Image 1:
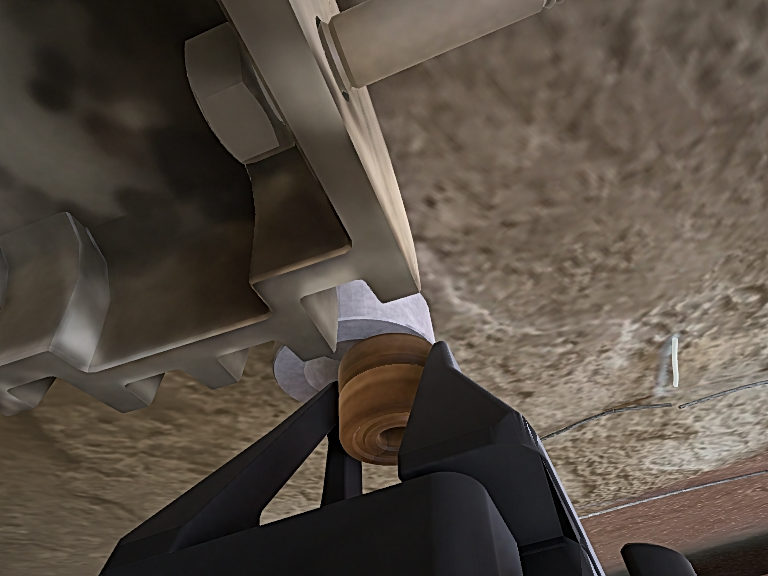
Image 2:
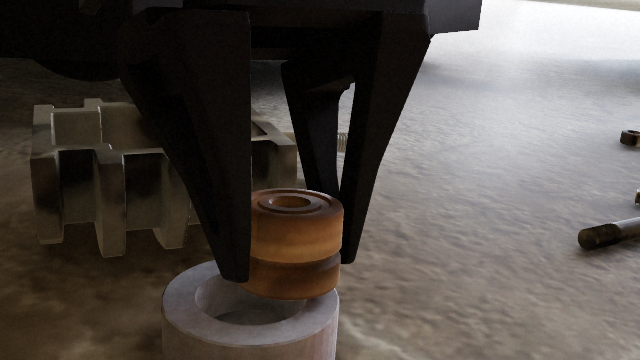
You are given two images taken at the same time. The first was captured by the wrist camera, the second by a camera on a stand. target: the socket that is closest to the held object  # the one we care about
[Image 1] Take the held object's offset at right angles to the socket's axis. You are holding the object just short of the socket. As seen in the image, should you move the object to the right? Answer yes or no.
No

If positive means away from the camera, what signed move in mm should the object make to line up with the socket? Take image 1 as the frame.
+5 mm

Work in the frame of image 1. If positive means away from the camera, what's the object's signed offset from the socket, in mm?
-5 mm

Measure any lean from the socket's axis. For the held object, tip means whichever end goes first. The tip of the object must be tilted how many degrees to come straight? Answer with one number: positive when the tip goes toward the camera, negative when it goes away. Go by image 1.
+5°
